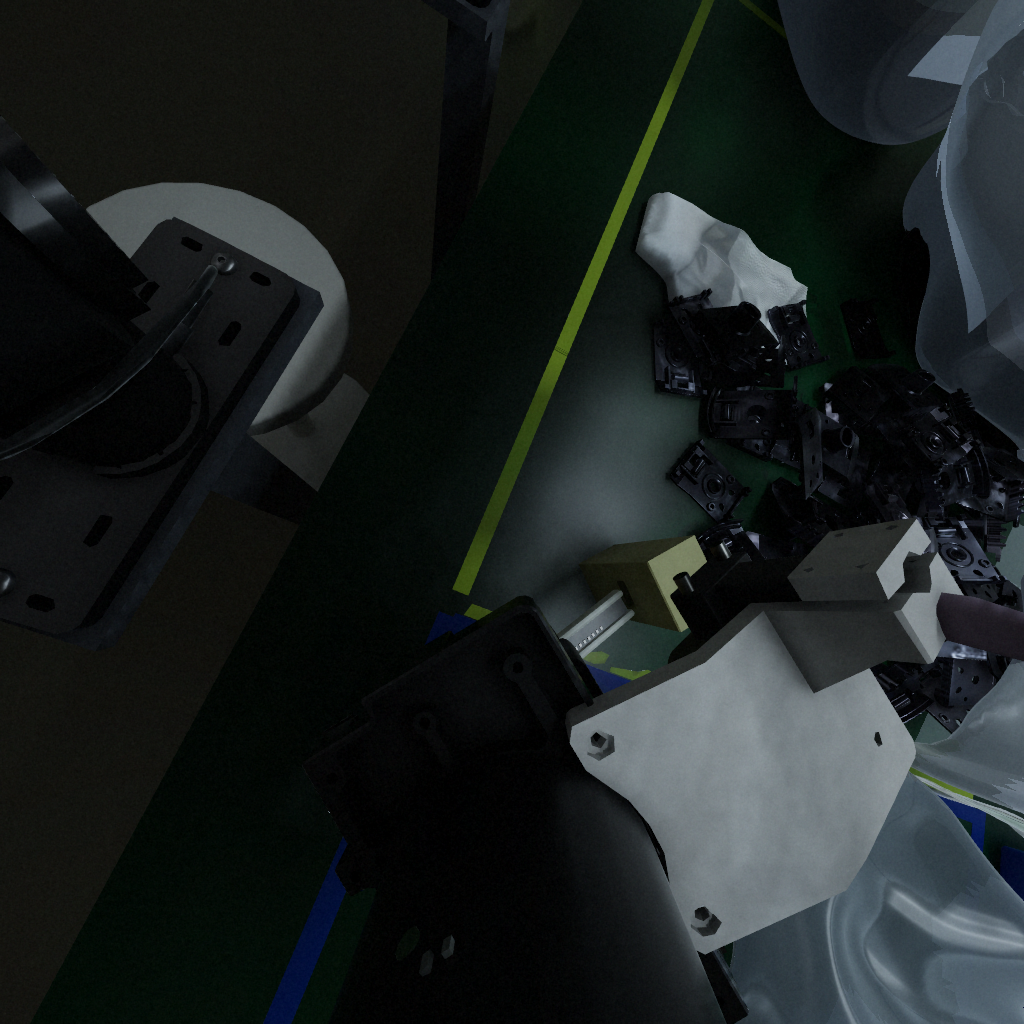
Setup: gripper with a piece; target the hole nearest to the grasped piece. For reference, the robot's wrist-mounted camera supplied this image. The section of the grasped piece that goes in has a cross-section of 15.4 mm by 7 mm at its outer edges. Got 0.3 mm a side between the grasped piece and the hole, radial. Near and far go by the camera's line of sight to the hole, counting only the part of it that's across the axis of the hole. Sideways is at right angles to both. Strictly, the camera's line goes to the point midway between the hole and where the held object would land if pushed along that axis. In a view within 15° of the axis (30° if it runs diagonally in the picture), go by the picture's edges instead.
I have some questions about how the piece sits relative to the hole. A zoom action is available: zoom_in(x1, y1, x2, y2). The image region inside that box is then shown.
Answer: zoom_in(540, 570, 650, 680)
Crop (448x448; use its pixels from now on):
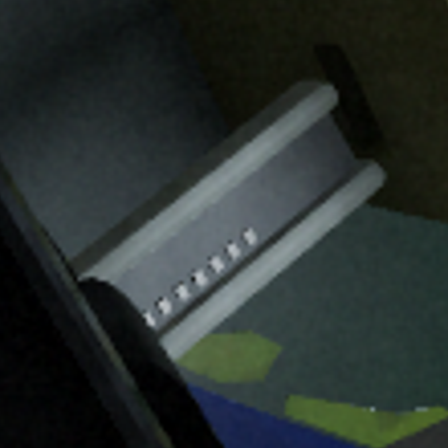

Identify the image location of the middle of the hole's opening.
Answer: (351, 100)

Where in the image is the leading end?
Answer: (346, 127)

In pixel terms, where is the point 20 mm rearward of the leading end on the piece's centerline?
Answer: (234, 218)

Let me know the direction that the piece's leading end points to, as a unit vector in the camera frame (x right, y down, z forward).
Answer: [0.80, -0.47, 0.38]

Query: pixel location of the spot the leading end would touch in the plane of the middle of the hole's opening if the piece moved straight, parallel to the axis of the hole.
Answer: (365, 116)

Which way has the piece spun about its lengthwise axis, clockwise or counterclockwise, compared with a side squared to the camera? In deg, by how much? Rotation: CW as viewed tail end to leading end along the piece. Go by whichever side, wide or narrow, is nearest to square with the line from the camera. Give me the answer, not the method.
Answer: 22° clockwise

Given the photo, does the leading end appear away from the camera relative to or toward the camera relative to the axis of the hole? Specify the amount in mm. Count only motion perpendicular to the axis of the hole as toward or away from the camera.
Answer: 0.7 mm toward

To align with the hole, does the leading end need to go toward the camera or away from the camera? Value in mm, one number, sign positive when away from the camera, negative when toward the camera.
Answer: 0.7

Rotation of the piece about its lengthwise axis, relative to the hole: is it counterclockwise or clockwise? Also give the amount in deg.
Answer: 1° counterclockwise

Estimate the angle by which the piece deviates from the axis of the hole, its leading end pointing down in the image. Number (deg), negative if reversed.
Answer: -7

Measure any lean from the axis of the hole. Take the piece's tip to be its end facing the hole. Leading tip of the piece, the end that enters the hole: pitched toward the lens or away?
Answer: Away

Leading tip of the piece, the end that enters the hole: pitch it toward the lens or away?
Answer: Toward the lens
